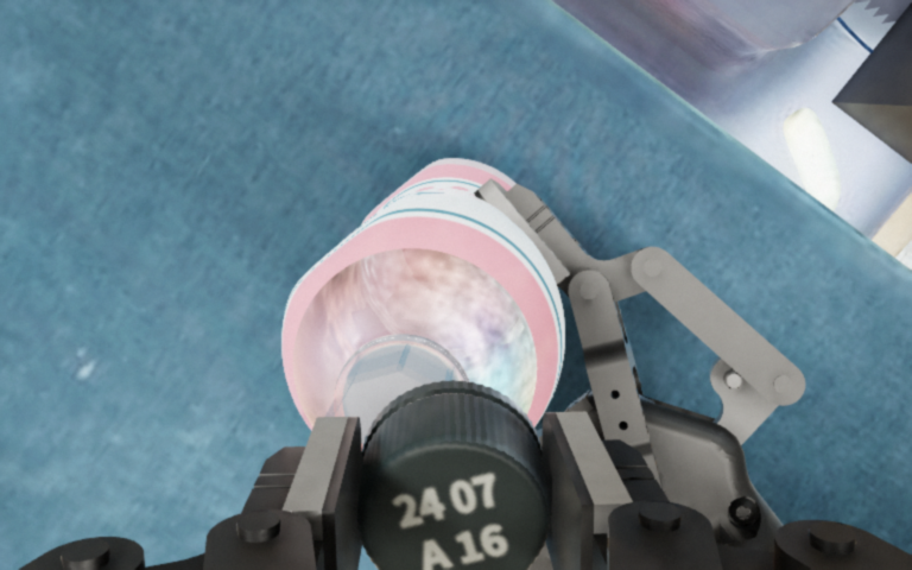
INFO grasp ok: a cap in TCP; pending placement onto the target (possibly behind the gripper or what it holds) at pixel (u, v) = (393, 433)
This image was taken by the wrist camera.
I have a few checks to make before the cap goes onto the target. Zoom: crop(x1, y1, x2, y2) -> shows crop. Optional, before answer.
crop(280, 150, 700, 570)
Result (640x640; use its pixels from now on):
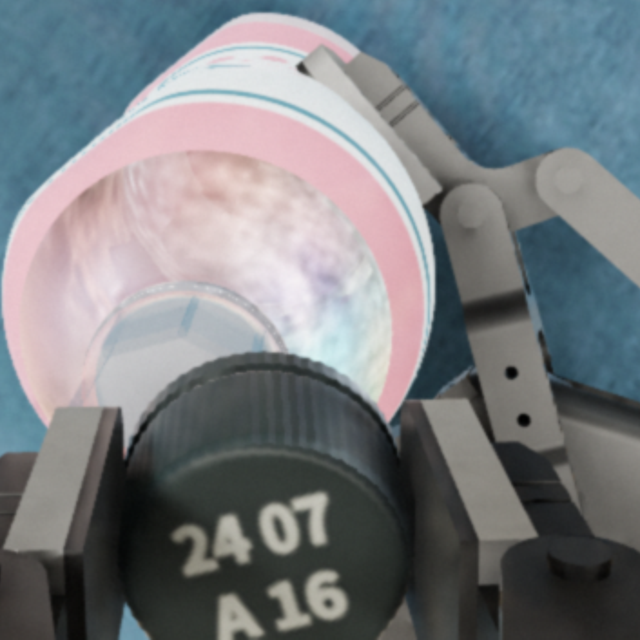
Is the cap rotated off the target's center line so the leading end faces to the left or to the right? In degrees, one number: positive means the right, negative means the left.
-6
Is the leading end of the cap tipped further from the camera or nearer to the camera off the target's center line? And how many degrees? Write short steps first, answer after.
If it were straight, the cap would be seen about 23° from end-on
It's seen about 31° from end-on
Its back end leans 31 - 23 = 8° further from the camera, so its leading end points nearer to the camera
Answer: 8° nearer
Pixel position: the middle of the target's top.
(172, 432)
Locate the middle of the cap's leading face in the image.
(261, 473)
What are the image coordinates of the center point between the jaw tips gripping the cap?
(264, 511)
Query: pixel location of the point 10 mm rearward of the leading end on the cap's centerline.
(264, 523)
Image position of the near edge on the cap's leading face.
(293, 352)
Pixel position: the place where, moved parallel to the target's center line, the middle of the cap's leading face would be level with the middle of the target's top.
(264, 457)
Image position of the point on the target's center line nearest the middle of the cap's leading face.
(167, 447)
